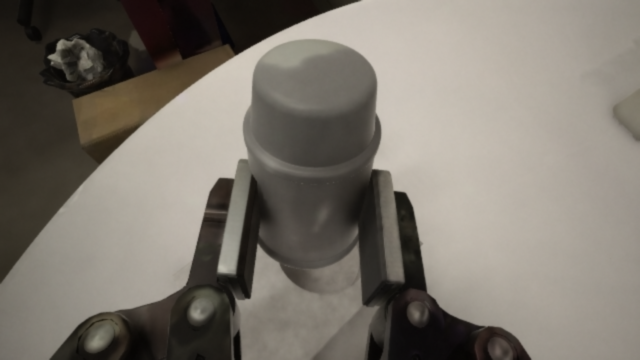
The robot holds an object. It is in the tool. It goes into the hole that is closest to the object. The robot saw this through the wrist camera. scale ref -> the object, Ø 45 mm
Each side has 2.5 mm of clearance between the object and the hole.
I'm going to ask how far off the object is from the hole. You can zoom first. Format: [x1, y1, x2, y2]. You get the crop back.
[120, 0, 460, 340]
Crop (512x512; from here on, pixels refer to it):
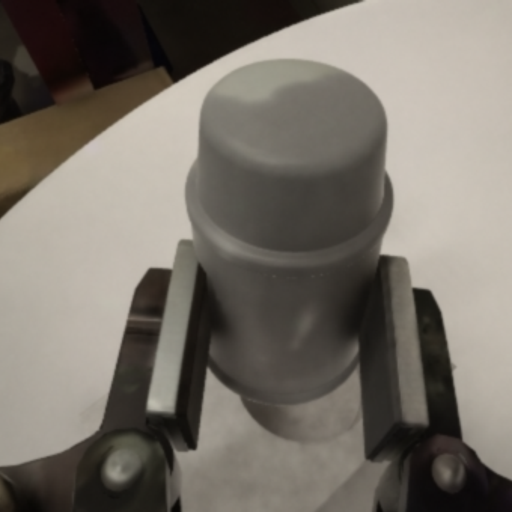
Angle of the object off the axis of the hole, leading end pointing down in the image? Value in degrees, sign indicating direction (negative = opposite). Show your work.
Leading end at x=282, y=326
50 mm back along its center line: x=293, y=191
If it were straight, that would be at x=288, y=231
The difference has a component of 42.6 px up in the image
At about 4.75 px/mm, that's 42.6 / 4.75 = 9.0 mm
Its back end leans asin(9.0 / 50) = 10° that way, so its leading end points down in the image
Answer: 10
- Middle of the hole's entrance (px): x=307, y=365
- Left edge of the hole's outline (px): x=233, y=364
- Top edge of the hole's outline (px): x=306, y=298
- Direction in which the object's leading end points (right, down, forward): [-0.07, 0.59, 0.81]
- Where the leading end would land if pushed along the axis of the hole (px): x=279, y=363
